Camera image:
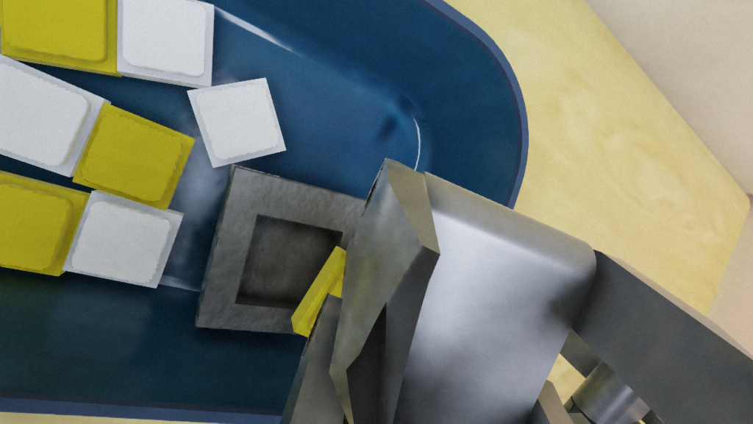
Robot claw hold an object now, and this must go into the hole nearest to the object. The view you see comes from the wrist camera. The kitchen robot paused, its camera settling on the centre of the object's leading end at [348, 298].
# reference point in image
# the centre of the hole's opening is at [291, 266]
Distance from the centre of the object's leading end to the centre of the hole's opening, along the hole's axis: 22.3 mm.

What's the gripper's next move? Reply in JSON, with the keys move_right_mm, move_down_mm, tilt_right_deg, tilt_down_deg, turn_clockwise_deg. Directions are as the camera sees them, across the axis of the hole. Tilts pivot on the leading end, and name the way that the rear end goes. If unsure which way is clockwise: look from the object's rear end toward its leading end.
{"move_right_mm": -16.8, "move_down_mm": -8.5, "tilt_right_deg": 5, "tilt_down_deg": -4, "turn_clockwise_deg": -16}
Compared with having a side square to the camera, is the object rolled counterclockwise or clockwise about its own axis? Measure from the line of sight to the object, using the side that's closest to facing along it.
counterclockwise
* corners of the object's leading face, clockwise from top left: [336, 245], [401, 280], [359, 347], [290, 318]
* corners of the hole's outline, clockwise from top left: [257, 213], [343, 231], [322, 312], [234, 303]
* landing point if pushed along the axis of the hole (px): [331, 280]
